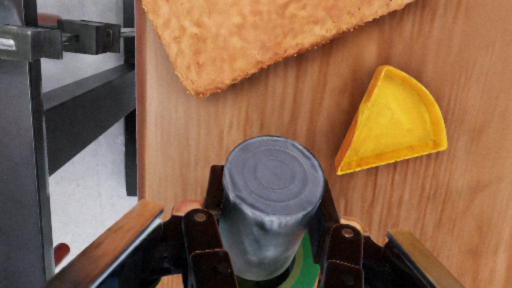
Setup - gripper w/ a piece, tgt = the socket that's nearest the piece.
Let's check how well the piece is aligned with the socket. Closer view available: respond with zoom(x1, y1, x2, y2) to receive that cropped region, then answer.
zoom(150, 128, 310, 288)
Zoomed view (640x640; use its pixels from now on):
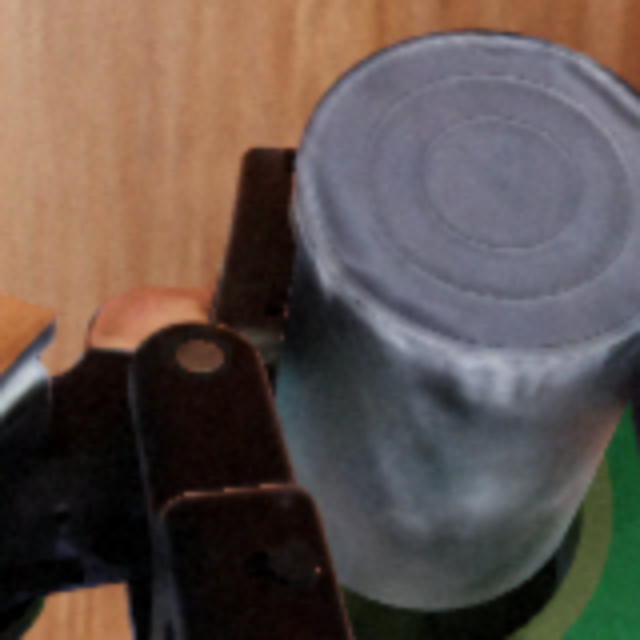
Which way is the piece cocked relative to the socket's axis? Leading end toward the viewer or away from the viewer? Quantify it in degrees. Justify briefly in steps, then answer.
If it were straight, the piece would be seen about 26° from end-on
It's seen about 28° from end-on
Its tail end leans 28 - 26 = 2° away from the viewer, so its leading end points toward the viewer
Answer: 2° toward
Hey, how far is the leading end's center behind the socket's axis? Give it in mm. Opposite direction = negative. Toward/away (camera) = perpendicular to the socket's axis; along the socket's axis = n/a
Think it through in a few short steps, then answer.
Leading end at (423, 453), socket at (411, 485)
Gap along the axis ≈ 4.4 mm
Pushed straight in, it lands at (418, 467)
Its miss has a component of 18.7 px away from the viewer
Scale that way ≈ 6.89 px/mm
Offset = 18.7 / 6.89 = 2.7 mm
Answer: 2.7
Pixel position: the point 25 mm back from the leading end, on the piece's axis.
(450, 358)
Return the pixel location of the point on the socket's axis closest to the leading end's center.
(416, 471)
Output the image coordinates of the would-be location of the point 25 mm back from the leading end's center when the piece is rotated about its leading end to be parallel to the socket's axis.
(449, 363)
